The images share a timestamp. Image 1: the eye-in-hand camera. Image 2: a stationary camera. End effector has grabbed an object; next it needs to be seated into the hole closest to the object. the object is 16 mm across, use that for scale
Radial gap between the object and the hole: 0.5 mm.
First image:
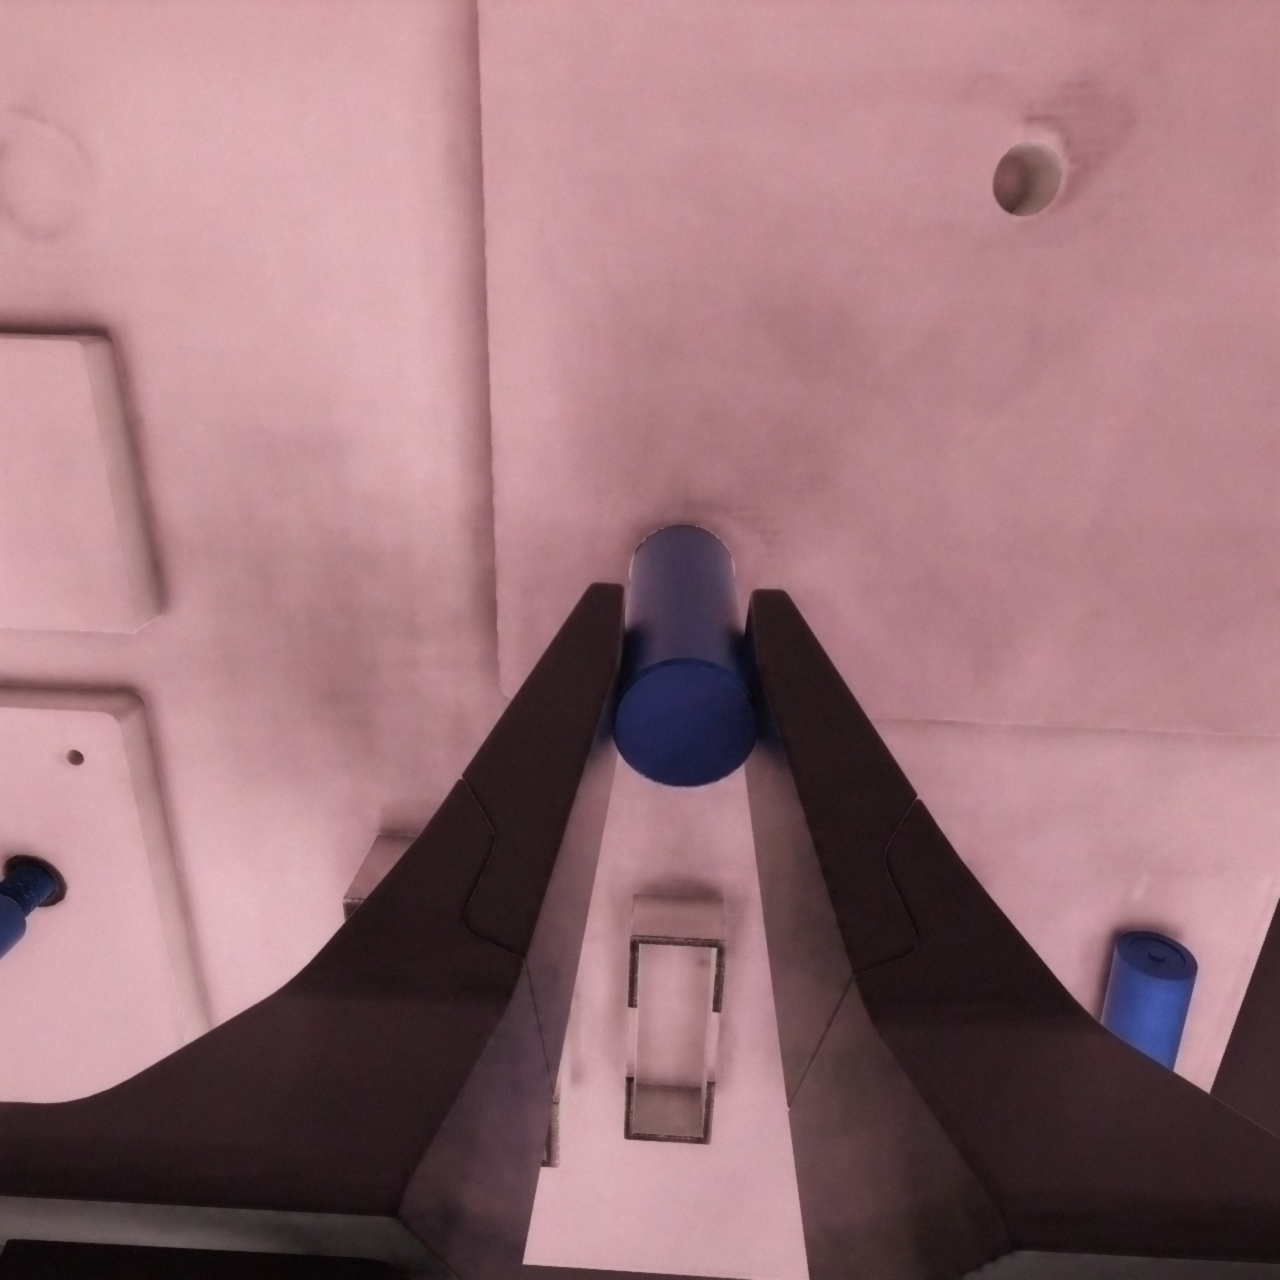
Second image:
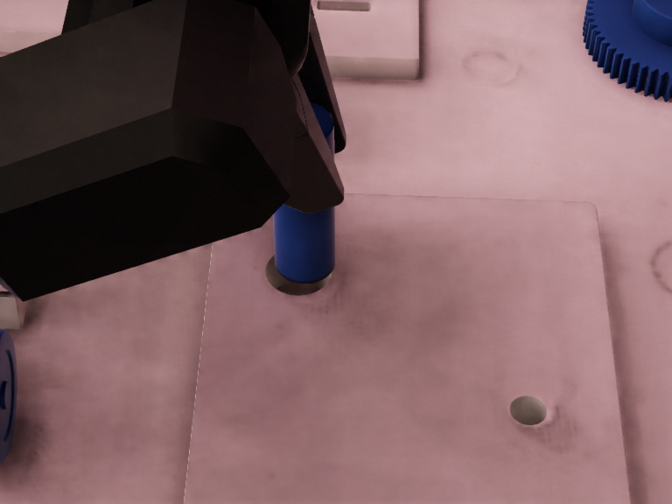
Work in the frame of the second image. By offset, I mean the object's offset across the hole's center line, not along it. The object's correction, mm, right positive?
-1.8 mm
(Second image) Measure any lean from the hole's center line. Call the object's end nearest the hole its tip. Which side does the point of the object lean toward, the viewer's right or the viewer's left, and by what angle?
The viewer's right, 2°
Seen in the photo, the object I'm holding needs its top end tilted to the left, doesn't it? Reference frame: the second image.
No
